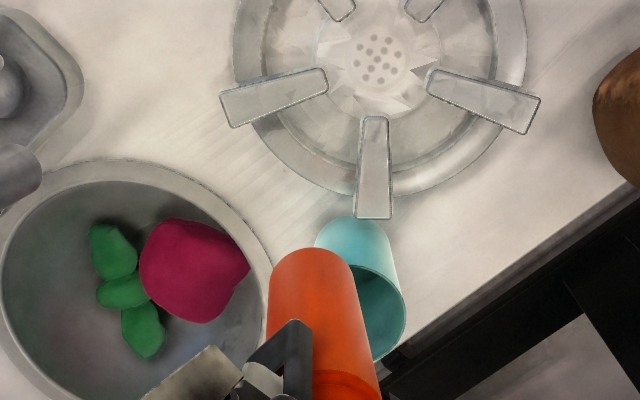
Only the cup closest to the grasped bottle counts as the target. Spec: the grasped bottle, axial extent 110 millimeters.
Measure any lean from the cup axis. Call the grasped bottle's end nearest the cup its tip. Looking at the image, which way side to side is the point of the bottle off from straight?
Left

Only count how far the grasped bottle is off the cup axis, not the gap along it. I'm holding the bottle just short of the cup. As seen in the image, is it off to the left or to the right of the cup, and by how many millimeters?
To the left, 16 mm

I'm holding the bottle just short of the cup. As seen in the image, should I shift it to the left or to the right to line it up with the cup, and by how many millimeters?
To the right, 16 mm

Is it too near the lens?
Yes

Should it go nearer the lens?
No
